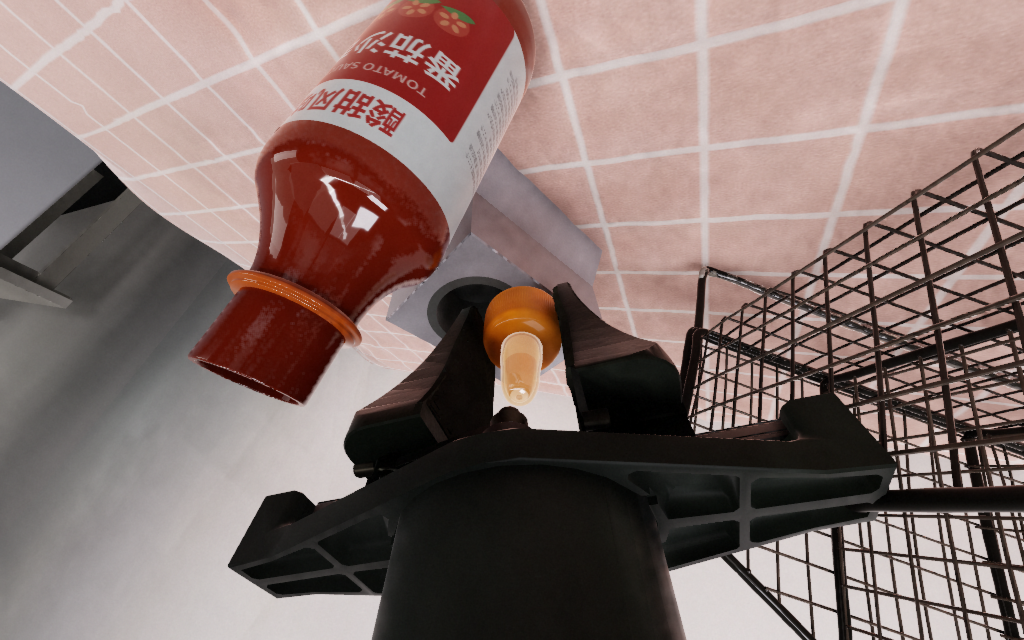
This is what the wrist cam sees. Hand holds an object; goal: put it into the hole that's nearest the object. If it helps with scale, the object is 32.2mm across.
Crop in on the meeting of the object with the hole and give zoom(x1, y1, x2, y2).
zoom(380, 210, 690, 520)
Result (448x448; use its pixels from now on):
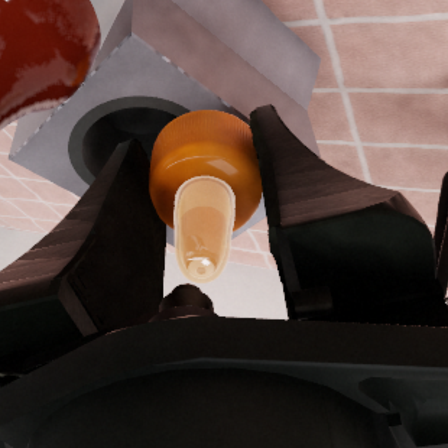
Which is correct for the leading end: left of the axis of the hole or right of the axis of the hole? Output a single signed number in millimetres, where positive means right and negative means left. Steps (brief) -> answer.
Leading end at (207, 159), hole at (141, 153)
Gap along the axis ≈ 9.4 mm
Pushed straight in, it lands at (205, 137)
Its miss has a component of 64.3 px right
Scale that way ≈ 3.27 px/mm
Offset = 64.3 / 3.27 = 19.7 mm
Answer: +19.7
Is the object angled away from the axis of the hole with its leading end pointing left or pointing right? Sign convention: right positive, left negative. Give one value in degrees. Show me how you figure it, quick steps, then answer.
Leading end at (207, 159)
30 mm back along its center line: (206, 219)
If it were straight, that would be at (214, 241)
The difference has a component of 8.6 px left
At about 4.0 px/mm, that's 8.6 / 4.0 = 2.2 mm
Its tail end leans asin(2.2 / 30) = 4° that way, so its leading end points right
Answer: +4
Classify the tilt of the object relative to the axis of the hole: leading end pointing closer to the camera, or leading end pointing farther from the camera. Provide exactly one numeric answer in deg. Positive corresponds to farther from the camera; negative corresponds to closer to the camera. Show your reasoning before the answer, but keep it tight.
Leading end at (207, 159)
30 mm back along its center line: (206, 219)
If it were straight, that would be at (214, 241)
The difference has a component of 18.6 px closer to the camera
At about 2.53 px/mm, that's 18.6 / 2.53 = 7.4 mm
Its tail end leans asin(7.4 / 30) = 14° that way, so its leading end points farther from the camera
Answer: +14
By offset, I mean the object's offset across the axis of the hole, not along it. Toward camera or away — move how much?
5.8 mm away from the camera.
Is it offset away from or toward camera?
Toward
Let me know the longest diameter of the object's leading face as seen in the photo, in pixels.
111
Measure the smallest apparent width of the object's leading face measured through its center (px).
96
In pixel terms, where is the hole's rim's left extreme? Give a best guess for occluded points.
(81, 155)
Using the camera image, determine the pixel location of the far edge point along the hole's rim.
(144, 193)
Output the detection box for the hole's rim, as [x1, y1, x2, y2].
[81, 107, 200, 193]
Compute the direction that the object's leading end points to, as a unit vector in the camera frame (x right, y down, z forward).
[0.03, -0.50, 0.87]
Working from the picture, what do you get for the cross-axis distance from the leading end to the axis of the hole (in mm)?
20.5
